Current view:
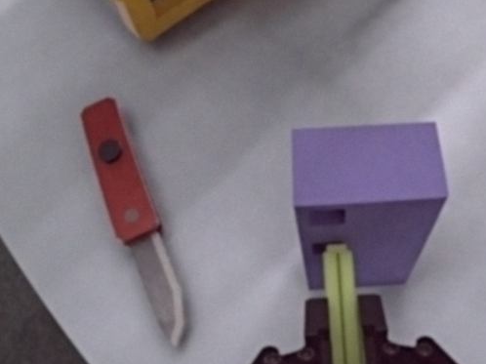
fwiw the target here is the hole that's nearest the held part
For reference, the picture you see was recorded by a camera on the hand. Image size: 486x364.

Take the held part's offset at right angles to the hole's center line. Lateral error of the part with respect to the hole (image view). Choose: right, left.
Right

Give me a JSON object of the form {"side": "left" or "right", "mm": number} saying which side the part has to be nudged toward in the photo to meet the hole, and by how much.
{"side": "left", "mm": 3}

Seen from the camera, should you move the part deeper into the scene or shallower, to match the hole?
Deeper

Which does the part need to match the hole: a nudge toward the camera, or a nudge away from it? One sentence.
It needs a nudge away from the camera.

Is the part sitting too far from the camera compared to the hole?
No
